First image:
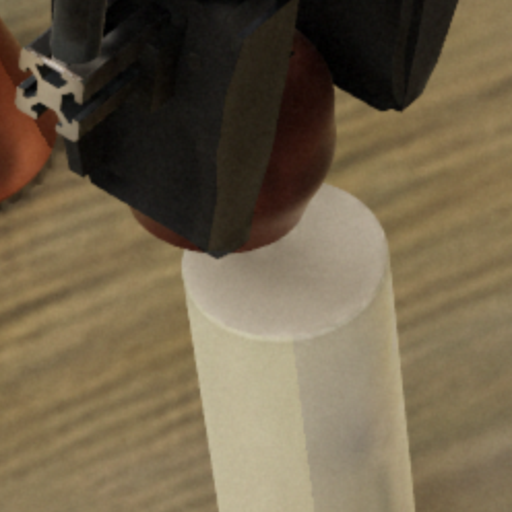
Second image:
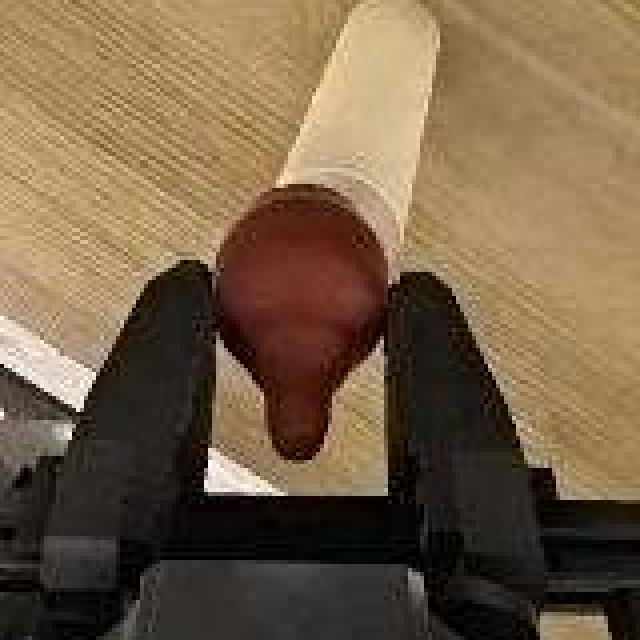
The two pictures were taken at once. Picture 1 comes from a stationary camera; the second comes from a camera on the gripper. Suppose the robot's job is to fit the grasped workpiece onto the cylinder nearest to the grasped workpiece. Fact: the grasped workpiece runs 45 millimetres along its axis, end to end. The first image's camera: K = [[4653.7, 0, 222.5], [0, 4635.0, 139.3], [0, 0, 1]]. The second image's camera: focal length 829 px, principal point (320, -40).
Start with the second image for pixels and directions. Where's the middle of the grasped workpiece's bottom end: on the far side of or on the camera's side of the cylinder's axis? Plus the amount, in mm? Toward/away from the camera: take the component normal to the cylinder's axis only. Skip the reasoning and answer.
Camera's side, 7 mm
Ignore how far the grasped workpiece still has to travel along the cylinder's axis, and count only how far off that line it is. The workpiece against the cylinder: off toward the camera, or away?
toward the camera
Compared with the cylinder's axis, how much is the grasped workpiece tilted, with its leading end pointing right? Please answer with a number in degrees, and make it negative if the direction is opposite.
-12
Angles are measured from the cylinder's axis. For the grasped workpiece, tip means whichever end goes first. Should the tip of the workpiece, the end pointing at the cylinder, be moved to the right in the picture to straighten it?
Yes
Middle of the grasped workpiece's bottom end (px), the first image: (216, 195)
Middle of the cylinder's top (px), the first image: (284, 255)
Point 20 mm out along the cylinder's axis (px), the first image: (273, 164)
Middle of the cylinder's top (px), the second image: (333, 228)
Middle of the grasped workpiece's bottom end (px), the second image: (302, 235)
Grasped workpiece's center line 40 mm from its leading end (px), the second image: (297, 418)
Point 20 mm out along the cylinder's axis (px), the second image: (312, 298)
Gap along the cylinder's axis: 12 mm
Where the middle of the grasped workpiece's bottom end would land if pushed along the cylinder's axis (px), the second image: (316, 195)
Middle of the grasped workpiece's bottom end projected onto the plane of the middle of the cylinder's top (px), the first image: (224, 250)
